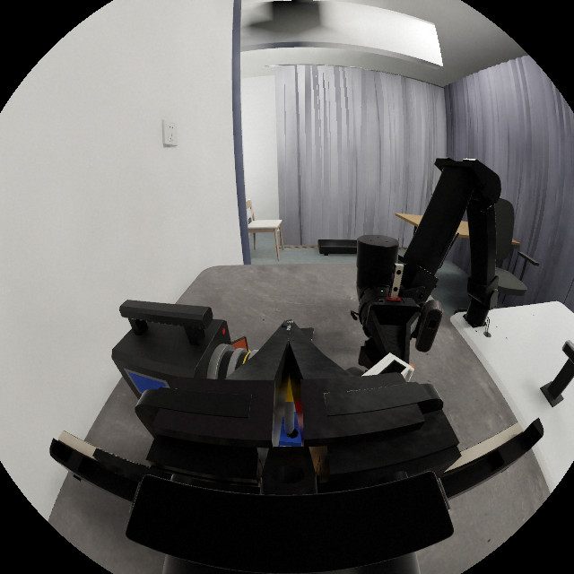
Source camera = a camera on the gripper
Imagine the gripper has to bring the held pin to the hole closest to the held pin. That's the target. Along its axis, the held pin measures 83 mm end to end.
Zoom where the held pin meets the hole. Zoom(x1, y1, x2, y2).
zoom(250, 370, 350, 470)
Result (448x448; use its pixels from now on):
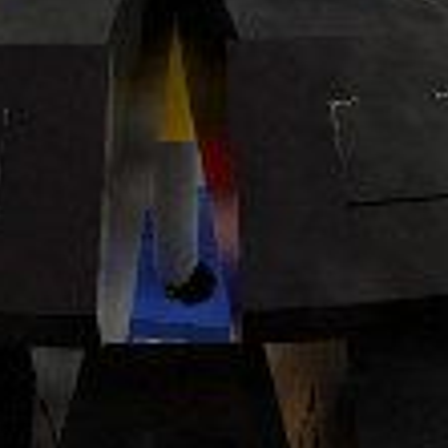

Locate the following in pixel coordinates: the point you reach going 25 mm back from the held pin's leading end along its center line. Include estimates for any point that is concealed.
(174, 202)

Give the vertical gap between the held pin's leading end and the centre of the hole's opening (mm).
1 mm

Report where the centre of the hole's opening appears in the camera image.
(190, 282)

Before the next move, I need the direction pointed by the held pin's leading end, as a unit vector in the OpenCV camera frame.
[0.02, 0.90, 0.43]

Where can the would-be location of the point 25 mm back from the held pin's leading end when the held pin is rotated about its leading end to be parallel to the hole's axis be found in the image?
(171, 208)

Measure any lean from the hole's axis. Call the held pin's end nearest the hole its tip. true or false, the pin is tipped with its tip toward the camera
true

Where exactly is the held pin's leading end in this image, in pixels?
(175, 277)

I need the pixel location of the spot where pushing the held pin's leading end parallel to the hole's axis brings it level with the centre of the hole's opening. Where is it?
(175, 279)
